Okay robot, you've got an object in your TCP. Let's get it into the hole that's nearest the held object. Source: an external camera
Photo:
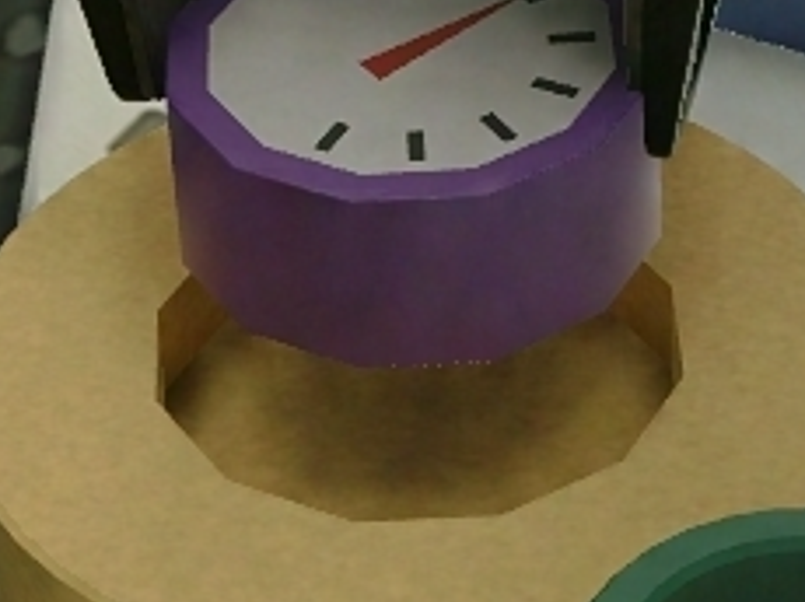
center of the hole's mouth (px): (417, 342)
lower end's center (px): (418, 212)
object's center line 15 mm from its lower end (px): (412, 89)
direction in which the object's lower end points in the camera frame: [0.05, 0.78, 0.62]
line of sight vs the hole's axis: 50°

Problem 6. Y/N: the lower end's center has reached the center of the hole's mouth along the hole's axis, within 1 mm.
no
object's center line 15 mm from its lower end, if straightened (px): (413, 88)
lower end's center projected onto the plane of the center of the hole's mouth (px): (422, 309)

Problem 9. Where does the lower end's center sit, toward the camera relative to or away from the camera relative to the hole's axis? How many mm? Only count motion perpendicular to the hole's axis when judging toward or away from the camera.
away, 5.1 mm

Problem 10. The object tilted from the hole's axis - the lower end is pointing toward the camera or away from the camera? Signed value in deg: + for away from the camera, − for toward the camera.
0
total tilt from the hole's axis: 1°
